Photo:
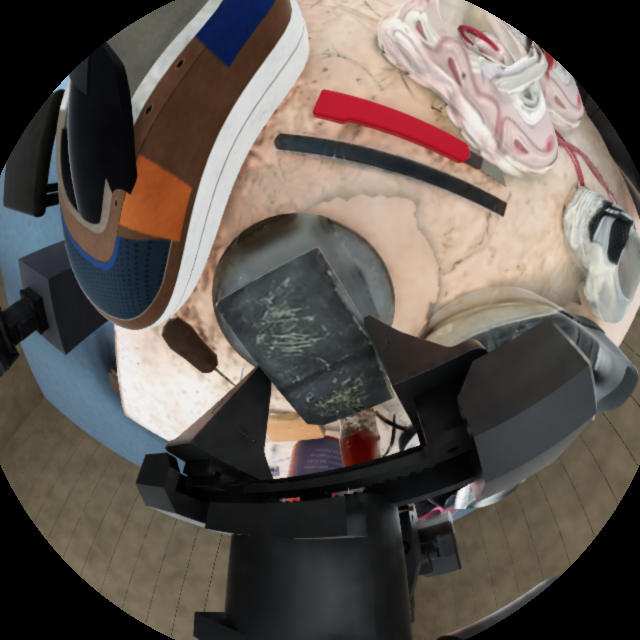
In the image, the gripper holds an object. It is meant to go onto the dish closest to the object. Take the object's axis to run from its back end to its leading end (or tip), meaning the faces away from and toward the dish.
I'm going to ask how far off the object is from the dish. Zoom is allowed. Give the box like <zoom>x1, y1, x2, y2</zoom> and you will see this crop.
<zoom>200, 140, 550, 490</zoom>
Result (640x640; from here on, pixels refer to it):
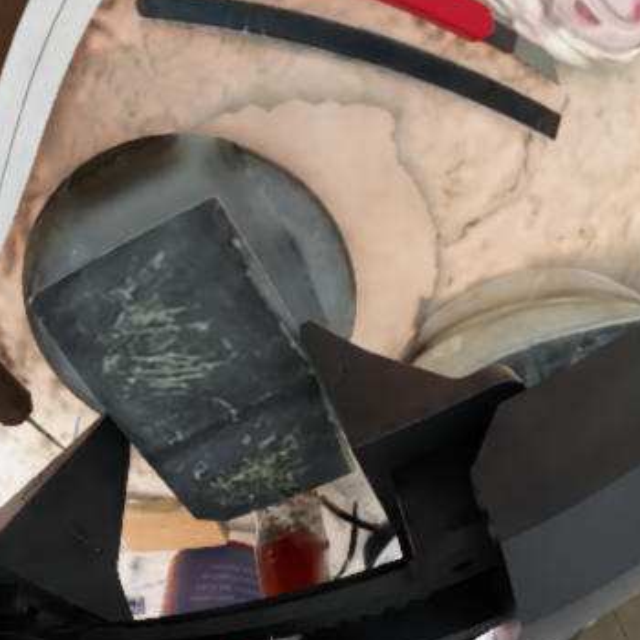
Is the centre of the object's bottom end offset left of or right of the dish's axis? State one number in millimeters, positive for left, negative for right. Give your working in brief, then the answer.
Leading end at (209, 378), dish at (182, 315)
Gap along the axis ≈ 31.2 mm
Pushed straight on, it lands at (214, 333)
Its miss has a component of 35.0 px right
Scale that way ≈ 2.55 px/mm
Offset = 35.0 / 2.55 = 13.7 mm
Answer: -13.7
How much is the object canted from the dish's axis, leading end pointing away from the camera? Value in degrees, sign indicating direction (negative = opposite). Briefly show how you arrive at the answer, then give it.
Leading end at (209, 378)
10 mm back along its center line: (206, 394)
If it were straight, that would be at (207, 395)
The difference has a component of 1.4 px toward the camera
At about 2.54 px/mm, that's 1.4 / 2.54 = 0.6 mm
Its back end leans asin(0.6 / 10) = 3° that way, so its leading end points away from the camera
Answer: 3
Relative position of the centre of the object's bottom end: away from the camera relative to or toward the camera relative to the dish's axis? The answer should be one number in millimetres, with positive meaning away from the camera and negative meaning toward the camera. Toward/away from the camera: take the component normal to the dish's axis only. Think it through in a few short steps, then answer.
Leading end at (209, 378), dish at (182, 315)
Gap along the axis ≈ 31.2 mm
Pushed straight on, it lands at (214, 333)
Its miss has a component of 11.8 px away from the camera
Scale that way ≈ 2.25 px/mm
Offset = 11.8 / 2.25 = 5.2 mm
Answer: 5.2
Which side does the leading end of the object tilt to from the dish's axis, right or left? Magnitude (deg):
right, 2°
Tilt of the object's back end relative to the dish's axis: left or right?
left
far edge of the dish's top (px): (161, 442)
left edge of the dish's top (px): (21, 285)
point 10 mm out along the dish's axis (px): (178, 327)
